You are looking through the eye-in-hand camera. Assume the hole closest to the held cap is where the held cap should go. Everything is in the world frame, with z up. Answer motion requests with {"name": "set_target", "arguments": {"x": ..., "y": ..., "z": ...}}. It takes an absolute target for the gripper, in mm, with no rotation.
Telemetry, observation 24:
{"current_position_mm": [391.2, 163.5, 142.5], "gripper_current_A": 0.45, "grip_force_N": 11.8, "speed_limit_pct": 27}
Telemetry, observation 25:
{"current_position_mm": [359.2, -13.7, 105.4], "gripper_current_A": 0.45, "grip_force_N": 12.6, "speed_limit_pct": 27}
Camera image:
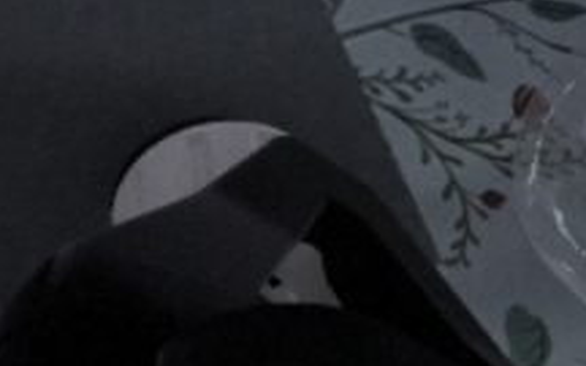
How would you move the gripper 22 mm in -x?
{"name": "set_target", "arguments": {"x": 337.2, "y": -13.7, "z": 105.4}}

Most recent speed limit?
27%
